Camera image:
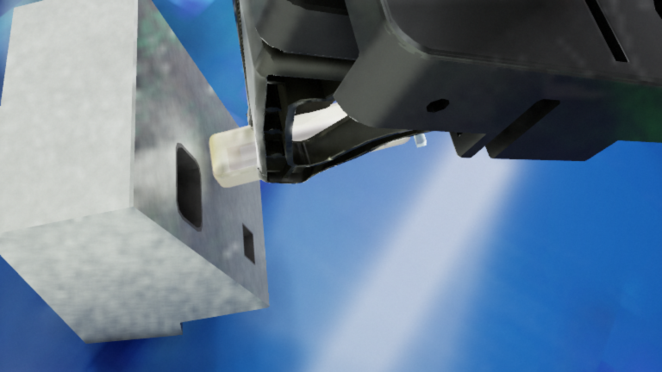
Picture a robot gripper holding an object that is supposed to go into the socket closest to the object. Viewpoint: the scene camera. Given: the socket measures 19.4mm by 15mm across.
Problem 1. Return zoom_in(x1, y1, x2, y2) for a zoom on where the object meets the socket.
zoom_in(60, 80, 290, 310)
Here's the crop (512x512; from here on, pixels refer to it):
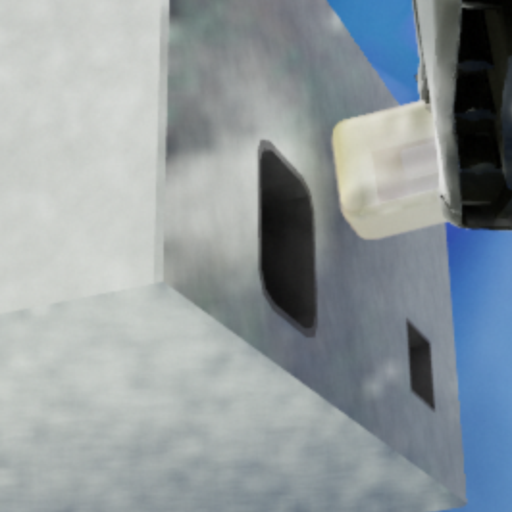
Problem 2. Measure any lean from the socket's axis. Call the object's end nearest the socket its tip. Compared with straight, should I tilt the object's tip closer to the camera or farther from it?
Farther from the camera.
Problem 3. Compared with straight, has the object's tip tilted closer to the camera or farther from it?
Closer to the camera.
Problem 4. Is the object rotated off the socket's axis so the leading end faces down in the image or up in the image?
down
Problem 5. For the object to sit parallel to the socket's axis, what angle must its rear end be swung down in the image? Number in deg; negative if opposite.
3
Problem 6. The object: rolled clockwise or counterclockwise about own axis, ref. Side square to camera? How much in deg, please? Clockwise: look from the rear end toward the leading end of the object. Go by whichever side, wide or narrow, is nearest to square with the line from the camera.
clockwise, 31 degrees
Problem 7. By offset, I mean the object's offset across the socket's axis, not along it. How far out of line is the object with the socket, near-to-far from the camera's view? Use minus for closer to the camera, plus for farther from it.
+14.5 mm
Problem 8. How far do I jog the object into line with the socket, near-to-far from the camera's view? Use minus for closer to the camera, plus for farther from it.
-14.5 mm
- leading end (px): [343, 184]
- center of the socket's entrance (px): [288, 239]
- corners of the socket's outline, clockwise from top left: [259, 137], [311, 192], [315, 337], [261, 292]
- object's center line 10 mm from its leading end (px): [419, 165]
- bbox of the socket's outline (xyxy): [259, 137, 315, 337]
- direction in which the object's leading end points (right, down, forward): [-0.97, 0.24, 0.04]
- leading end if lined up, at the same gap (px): [313, 234]
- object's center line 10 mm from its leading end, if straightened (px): [418, 169]
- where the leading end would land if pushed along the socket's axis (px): [319, 189]
